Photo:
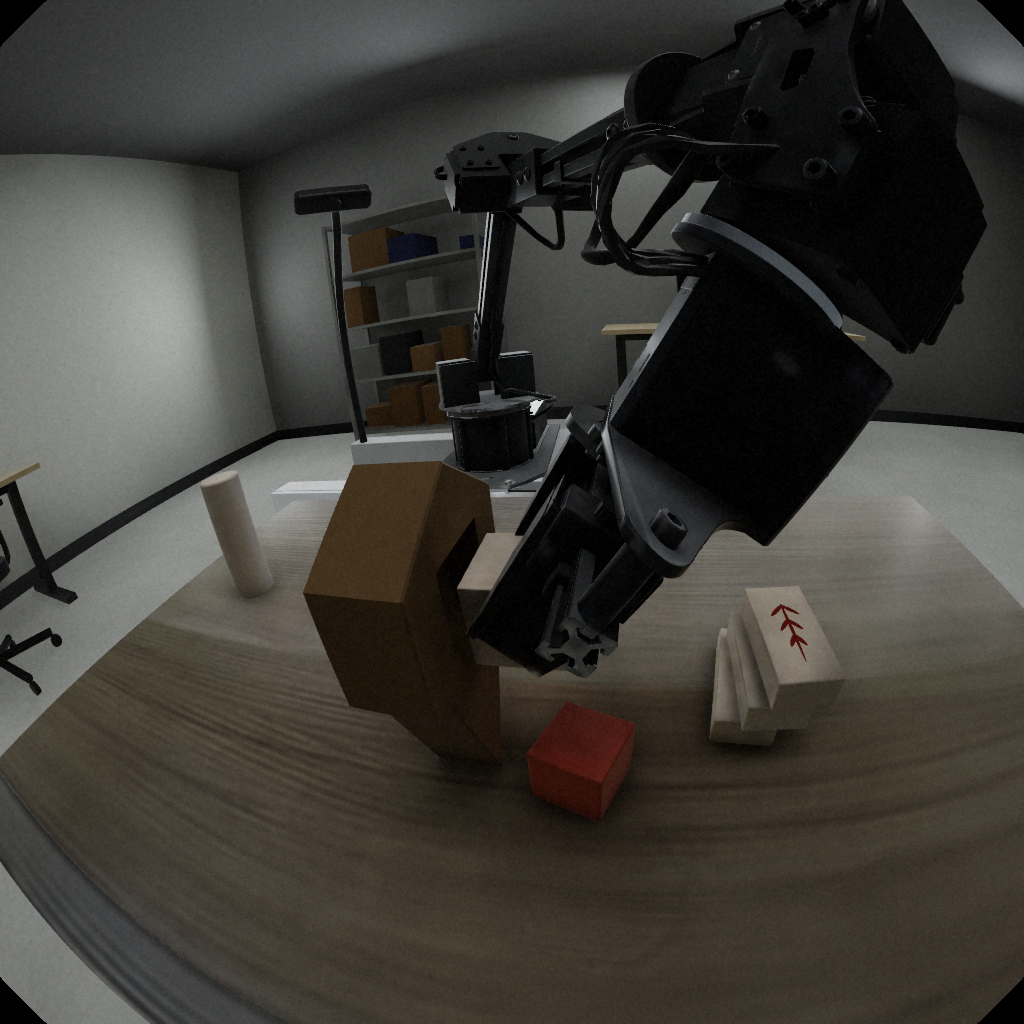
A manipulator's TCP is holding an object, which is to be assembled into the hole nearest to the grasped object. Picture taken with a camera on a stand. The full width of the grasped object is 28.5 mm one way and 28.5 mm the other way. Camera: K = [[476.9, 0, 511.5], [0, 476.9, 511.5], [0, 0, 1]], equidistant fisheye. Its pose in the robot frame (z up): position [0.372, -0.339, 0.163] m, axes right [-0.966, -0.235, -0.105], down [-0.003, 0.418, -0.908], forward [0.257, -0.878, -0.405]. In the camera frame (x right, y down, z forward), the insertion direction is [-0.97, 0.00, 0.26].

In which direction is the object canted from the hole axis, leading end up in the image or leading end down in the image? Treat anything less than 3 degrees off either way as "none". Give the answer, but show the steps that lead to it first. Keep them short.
Leading end at (480, 597)
10 mm back along its center line: (513, 599)
If it were straight, that would be at (513, 599)
The difference has a component of 0.3 px up in the image
At about 3.39 px/mm, that's 0.3 / 3.39 = 0.1 mm
Its rear end leans asin(0.1 / 10) = 1° that way, so its leading end points down in the image
So: none

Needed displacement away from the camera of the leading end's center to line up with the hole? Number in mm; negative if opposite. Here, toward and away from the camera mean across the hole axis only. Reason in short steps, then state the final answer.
Leading end at (480, 597), hole at (465, 590)
Gap along the axis ≈ 3.0 mm
Pushed straight in, it lands at (471, 597)
Its miss has a component of 6.2 px farther from the camera
Scale that way ≈ 1.15 px/mm
Offset = 6.2 / 1.15 = 5.4 mm
So: -5.4

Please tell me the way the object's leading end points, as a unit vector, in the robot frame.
[1.00, -0.01, -0.02]

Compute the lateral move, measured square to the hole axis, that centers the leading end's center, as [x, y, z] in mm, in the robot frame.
[0.0, 3.3, 4.8]

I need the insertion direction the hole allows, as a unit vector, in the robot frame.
[1.00, 0.00, 0.00]

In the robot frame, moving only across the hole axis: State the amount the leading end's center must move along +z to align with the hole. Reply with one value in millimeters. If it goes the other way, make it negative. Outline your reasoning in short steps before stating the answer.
Move down in the image ≈ -2.0 mm, along [0.00, 0.58, -0.82]
Move farther from the camera ≈ -5.4 mm, along [0.00, -0.82, -0.58]
z: -2.0 × -0.82 + -5.4 × -0.58 = 4.8 mm
So: 4.8

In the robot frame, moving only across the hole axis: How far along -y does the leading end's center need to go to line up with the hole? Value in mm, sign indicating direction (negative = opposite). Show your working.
Move down in the image ≈ -2.0 mm, along [0.00, 0.58, -0.82]
Move farther from the camera ≈ -5.4 mm, along [0.00, -0.82, -0.58]
y: -2.0 × 0.58 + -5.4 × -0.82 = 3.3 mm
So: -3.3

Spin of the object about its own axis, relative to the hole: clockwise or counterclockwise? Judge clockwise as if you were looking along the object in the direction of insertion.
Counterclockwise

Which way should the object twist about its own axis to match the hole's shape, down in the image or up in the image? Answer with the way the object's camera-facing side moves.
Up

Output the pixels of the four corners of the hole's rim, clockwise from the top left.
(474, 517), (487, 602), (457, 666), (435, 573)

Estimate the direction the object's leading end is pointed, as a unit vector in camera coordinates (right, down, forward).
[-0.96, 0.01, 0.27]
